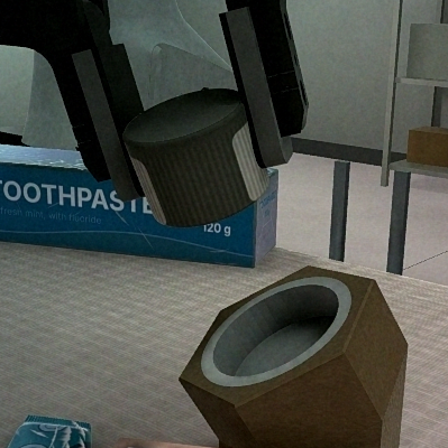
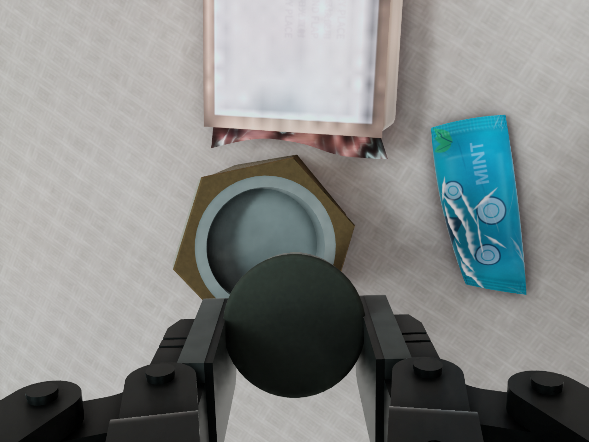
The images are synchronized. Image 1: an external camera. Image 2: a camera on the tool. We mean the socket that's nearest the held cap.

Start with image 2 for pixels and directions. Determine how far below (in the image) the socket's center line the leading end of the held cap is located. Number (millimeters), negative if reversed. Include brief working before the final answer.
Leading end at [295, 314], socket at [266, 246]
Gap along the axis ≈ 33.6 mm
Pushed straight in, it lands at [273, 297]
Its miss has a component of 50.2 px toward the bottom of the picture
Scale that way ≈ 3.36 px/mm
Offset = 50.2 / 3.36 = 14.9 mm
Answer: 14.9
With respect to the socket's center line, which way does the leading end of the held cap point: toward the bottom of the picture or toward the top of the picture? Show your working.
Leading end at [295, 314]
20 mm back along its center line: [294, 324]
If it were straight, that would be at [312, 328]
The difference has a component of 3.9 px toward the top of the picture
At about 4.6 px/mm, that's 3.9 / 4.6 = 0.8 mm
Its back end leans asin(0.8 / 20) = 2° that way, so its leading end points toward the bottom of the picture
Answer: Down
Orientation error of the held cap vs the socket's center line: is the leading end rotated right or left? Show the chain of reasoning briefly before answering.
Leading end at [295, 314]
20 mm back along its center line: [294, 324]
If it were straight, that would be at [312, 328]
The difference has a component of 17.8 px left
At about 4.52 px/mm, that's 17.8 / 4.52 = 3.9 mm
Its back end leans asin(3.9 / 20) = 11° that way, so its leading end points right
Answer: Right
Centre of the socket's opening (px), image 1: [274, 328]
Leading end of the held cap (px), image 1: [211, 196]
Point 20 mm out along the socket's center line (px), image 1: [237, 266]
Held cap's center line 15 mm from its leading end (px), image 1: [192, 143]
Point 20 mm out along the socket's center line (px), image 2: [277, 250]
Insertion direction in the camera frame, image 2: [-0.19, -0.01, 0.98]
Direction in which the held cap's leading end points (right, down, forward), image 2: [0.01, 0.03, 1.00]
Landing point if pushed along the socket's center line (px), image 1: [271, 300]
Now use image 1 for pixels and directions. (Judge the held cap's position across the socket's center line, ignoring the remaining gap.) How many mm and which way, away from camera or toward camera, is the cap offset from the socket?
14.8 mm away from the camera.
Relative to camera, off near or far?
Far
